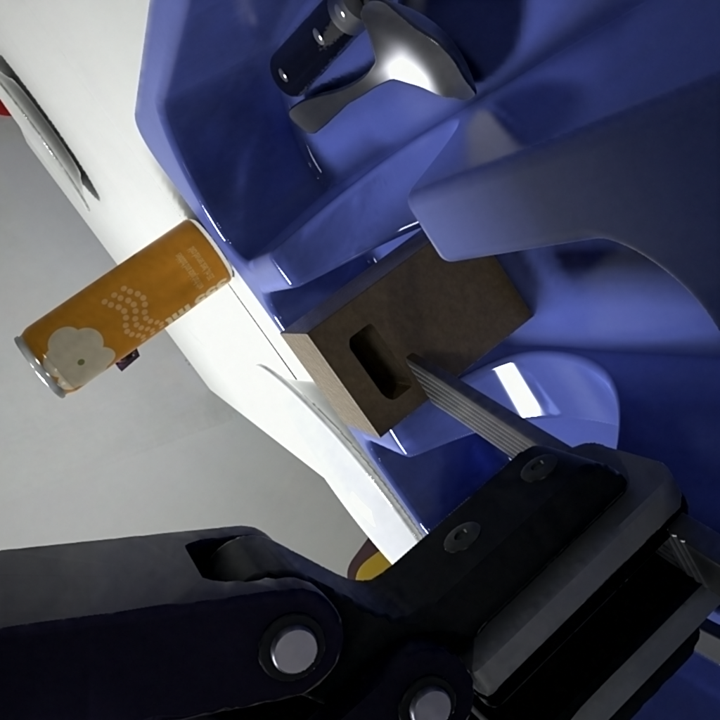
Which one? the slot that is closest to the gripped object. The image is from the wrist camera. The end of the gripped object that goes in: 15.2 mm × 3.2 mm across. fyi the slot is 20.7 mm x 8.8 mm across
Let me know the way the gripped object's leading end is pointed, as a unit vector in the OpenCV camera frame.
[-0.24, -0.18, 0.96]
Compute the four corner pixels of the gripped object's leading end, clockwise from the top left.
[402, 357], [411, 351], [441, 398], [432, 404]
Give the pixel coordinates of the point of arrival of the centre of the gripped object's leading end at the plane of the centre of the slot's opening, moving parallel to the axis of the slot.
[408, 376]
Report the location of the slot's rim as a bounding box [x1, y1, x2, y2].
[349, 324, 410, 399]
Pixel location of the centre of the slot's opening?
[380, 363]
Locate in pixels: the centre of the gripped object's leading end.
[422, 378]
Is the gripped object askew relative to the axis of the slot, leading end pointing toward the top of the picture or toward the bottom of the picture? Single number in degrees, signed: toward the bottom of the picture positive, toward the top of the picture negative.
-8.4
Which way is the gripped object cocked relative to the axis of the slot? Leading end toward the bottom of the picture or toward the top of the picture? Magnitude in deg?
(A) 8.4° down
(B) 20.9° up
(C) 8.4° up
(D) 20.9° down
C
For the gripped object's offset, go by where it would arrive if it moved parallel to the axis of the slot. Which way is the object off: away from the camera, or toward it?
away
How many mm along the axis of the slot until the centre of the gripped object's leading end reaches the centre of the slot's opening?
9.9 mm
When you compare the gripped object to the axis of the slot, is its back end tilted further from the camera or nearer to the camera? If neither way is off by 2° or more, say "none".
none
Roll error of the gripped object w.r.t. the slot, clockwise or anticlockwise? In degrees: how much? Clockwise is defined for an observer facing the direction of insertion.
clockwise, 1.3°
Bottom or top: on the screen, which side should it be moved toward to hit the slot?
top
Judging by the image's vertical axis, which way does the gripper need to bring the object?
Up
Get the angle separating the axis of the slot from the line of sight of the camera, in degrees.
17.9°
